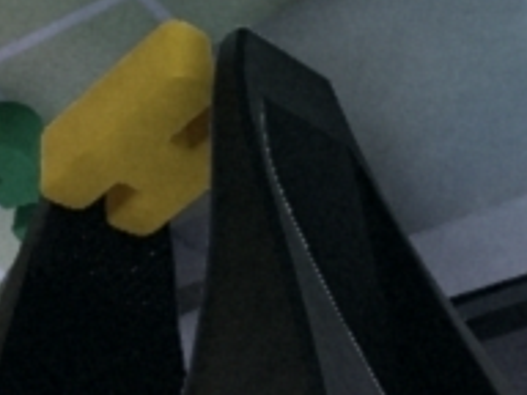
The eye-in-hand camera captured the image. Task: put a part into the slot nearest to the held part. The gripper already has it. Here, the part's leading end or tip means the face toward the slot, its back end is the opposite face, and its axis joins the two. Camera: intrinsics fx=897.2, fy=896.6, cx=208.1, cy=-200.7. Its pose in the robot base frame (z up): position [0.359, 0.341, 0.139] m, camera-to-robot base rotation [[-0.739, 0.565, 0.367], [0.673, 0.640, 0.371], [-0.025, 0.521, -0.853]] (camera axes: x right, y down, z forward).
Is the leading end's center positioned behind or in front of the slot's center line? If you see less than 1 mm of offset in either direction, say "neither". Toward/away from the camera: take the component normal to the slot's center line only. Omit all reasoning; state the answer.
In front
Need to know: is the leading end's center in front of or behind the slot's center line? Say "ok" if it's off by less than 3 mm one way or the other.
ok
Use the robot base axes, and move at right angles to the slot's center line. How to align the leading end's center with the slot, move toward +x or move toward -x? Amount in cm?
+x, 0.54 cm
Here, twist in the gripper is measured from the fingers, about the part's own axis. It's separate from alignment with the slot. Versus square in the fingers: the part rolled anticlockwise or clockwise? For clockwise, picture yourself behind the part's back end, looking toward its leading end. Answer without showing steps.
Anticlockwise
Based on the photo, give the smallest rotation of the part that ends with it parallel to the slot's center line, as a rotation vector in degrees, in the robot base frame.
[8, -1, -9]
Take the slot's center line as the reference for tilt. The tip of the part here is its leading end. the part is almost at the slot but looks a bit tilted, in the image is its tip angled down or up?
its tip is angled up.
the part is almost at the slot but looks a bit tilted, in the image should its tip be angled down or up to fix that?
its tip should be angled down.
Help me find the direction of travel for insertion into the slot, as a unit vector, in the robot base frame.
[0.07, 1.00, 0.00]
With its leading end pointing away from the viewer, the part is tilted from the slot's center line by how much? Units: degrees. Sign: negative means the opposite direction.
0
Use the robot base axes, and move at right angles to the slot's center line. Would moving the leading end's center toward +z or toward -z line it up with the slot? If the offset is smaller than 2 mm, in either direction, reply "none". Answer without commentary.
+z
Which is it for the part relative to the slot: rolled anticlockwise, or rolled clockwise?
Anticlockwise
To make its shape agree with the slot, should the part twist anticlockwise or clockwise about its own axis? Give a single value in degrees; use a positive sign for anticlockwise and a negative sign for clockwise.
-8
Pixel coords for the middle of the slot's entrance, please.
(243, 230)
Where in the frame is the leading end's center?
(210, 155)
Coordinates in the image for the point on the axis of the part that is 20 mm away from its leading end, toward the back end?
(114, 111)
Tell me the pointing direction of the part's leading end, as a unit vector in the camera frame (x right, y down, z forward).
[0.73, 0.51, 0.45]
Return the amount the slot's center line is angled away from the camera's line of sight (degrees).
48 degrees
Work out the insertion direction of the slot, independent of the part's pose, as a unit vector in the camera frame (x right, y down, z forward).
[0.62, 0.68, 0.40]
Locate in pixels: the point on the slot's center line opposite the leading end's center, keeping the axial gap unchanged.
(183, 181)
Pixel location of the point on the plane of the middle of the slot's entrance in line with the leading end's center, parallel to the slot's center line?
(269, 205)
